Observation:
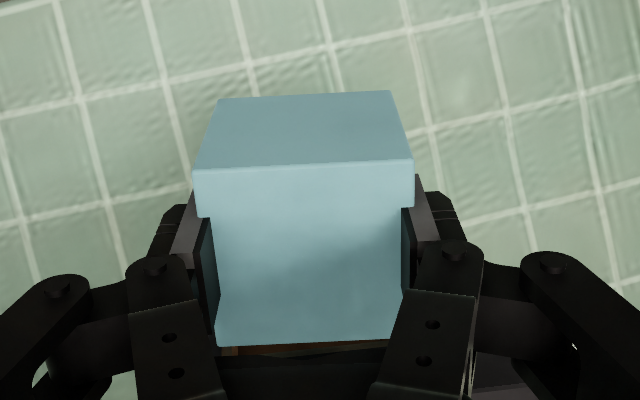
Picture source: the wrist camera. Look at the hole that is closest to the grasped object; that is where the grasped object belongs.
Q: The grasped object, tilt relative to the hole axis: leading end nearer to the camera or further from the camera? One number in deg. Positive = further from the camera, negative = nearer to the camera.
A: 5
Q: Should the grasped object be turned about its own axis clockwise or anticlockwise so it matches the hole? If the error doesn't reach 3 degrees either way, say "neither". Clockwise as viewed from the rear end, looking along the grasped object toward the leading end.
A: anticlockwise
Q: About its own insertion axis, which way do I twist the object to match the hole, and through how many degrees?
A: Counterclockwise, through 7 degrees.
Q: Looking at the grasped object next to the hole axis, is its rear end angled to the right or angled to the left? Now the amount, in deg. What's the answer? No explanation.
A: left, 1 degree
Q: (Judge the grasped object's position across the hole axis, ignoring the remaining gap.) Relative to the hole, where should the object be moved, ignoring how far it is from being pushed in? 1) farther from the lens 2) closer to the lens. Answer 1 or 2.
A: 1
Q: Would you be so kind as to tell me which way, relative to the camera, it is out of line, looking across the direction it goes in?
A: Toward the camera
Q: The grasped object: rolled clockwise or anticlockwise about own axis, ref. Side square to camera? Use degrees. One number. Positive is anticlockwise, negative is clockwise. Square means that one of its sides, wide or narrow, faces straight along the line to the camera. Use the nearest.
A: -2
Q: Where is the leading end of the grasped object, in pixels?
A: (313, 287)
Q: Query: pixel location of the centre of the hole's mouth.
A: (313, 301)
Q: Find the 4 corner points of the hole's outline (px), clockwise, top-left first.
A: (230, 271), (376, 257), (413, 337), (231, 357)
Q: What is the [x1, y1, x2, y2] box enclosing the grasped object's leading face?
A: [216, 238, 412, 348]
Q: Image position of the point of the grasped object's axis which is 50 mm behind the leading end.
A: (303, 127)
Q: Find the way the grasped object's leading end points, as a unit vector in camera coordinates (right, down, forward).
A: [0.05, 0.89, 0.46]
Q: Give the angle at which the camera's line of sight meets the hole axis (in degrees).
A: 60 degrees
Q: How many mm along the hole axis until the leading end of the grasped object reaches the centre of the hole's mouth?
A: 13.7 mm
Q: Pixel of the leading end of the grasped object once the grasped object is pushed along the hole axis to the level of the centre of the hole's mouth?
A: (315, 327)
